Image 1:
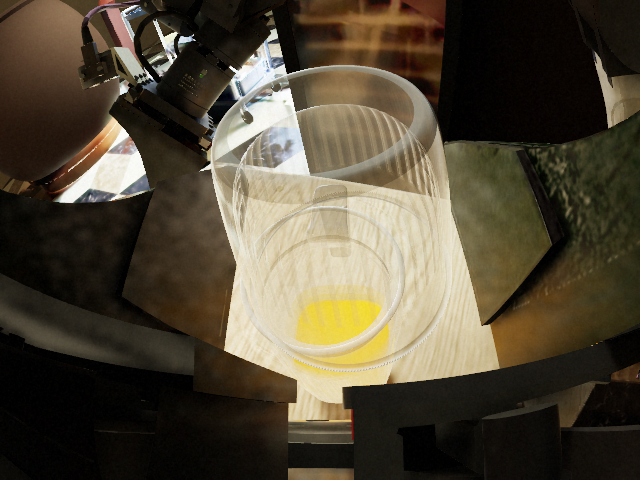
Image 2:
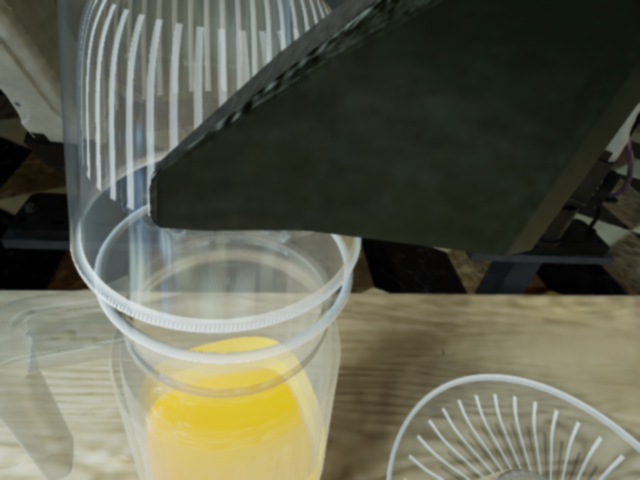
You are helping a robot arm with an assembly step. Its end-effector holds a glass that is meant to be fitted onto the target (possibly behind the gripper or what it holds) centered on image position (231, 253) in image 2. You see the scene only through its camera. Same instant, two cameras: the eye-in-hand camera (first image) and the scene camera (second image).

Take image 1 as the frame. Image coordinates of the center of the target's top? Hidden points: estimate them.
(319, 270)

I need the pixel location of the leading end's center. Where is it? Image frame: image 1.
(348, 270)

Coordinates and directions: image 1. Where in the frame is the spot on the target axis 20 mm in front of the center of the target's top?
(312, 246)

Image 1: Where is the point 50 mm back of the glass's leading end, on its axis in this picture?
(333, 189)

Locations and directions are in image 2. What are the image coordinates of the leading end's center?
(226, 220)

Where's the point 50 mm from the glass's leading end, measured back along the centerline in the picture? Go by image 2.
(223, 62)

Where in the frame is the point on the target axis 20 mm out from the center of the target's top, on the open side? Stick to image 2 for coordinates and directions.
(232, 199)

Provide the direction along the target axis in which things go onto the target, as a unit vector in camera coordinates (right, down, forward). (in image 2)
[-0.14, 0.76, 0.63]

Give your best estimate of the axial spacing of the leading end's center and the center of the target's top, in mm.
2.5 mm

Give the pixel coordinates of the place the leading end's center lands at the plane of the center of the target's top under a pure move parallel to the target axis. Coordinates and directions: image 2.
(226, 226)

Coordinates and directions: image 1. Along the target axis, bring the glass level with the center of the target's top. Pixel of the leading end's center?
(349, 272)

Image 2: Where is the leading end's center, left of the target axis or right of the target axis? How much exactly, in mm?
Left, 1.7 mm

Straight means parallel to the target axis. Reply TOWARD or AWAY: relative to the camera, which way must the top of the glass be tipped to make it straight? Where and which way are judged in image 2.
AWAY

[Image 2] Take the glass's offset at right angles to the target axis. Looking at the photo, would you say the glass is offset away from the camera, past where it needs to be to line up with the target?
Yes

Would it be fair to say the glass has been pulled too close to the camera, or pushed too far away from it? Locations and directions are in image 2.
pushed

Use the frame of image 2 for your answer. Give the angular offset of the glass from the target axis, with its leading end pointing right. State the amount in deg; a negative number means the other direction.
1

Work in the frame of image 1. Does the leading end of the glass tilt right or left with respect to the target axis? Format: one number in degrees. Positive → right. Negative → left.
1
